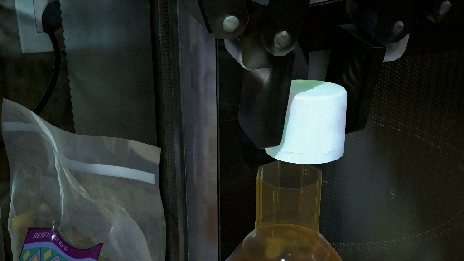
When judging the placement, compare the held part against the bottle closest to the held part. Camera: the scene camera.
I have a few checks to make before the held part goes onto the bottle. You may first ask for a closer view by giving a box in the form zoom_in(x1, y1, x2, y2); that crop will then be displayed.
zoom_in(190, 40, 380, 230)
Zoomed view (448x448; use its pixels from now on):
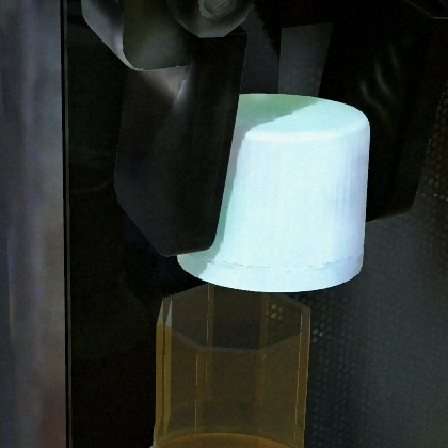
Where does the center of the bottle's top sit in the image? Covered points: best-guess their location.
[234, 316]
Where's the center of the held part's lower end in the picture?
[268, 259]
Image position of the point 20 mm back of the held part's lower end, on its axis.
[273, 140]
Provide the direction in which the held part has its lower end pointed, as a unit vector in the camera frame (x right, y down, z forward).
[0.00, 0.96, 0.30]
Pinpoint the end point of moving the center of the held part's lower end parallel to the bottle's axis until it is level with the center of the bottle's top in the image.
[266, 299]
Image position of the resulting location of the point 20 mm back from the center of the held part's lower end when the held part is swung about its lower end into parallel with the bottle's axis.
[274, 143]
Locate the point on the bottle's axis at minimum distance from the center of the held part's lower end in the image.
[235, 275]
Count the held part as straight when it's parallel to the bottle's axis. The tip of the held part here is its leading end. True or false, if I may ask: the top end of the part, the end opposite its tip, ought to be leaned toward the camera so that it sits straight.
True
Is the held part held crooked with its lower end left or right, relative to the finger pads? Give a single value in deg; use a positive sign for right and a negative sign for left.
0
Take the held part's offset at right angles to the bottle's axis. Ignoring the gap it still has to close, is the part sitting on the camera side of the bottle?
No
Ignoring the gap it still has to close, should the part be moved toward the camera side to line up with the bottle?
Yes
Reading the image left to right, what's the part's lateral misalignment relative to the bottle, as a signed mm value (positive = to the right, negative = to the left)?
+5.2 mm
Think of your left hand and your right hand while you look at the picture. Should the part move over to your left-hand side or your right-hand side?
It should move over to the left-hand side.
